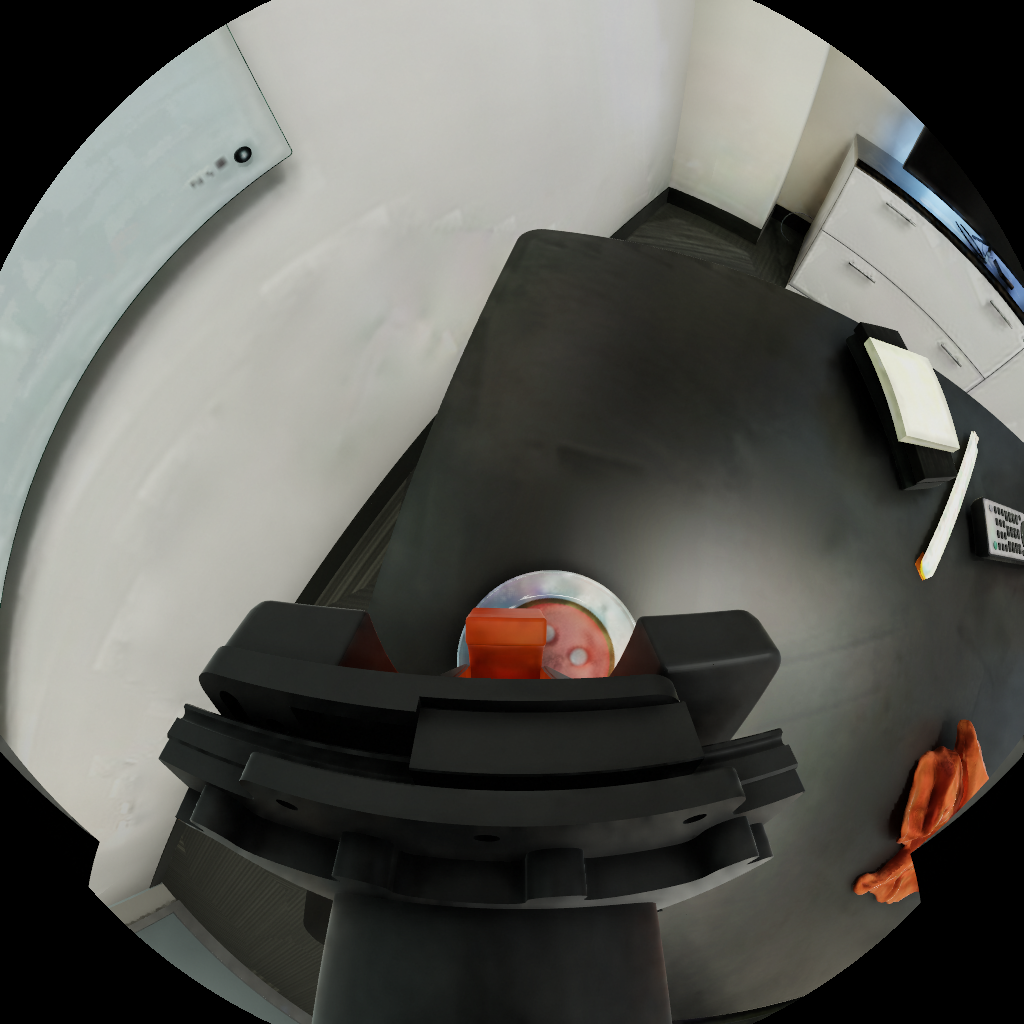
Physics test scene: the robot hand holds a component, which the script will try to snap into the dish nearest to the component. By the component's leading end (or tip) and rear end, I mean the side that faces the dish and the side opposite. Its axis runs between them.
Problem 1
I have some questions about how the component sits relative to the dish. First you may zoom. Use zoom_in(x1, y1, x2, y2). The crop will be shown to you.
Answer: zoom_in(250, 350, 730, 830)
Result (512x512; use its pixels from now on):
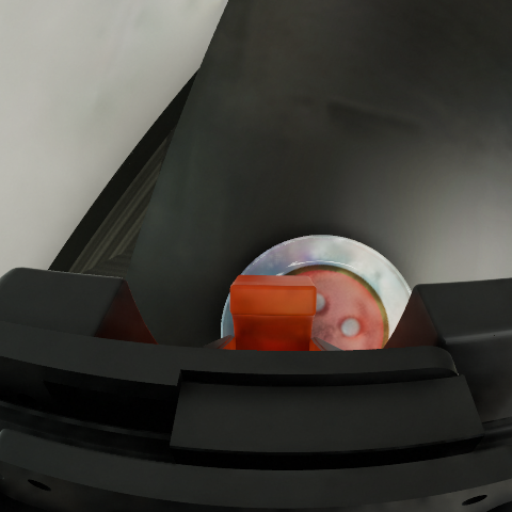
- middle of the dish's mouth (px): (319, 334)
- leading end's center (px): (272, 345)
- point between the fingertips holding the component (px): (270, 345)
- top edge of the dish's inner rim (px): (319, 239)
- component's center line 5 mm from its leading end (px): (272, 349)
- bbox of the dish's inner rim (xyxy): [225, 239, 415, 424]
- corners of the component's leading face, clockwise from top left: (237, 274), (310, 275), (306, 410), (237, 408)
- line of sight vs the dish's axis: 7°
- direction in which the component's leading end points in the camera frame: [-0.01, 0.12, 0.99]
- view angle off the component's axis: 17°
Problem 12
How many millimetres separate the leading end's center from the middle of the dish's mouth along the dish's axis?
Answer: Can't tell exactly from nearly end-on: probably 0 to 11 mm. A side view would help.
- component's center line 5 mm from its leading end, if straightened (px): (271, 347)
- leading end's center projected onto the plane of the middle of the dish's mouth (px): (274, 343)
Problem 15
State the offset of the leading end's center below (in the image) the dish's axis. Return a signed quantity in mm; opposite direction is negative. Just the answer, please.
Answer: 3.9
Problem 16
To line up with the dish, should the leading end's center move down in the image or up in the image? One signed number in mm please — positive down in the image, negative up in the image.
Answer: -3.9
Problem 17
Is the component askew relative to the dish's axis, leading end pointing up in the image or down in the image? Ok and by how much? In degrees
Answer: 9° up
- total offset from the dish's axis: 19.9 mm
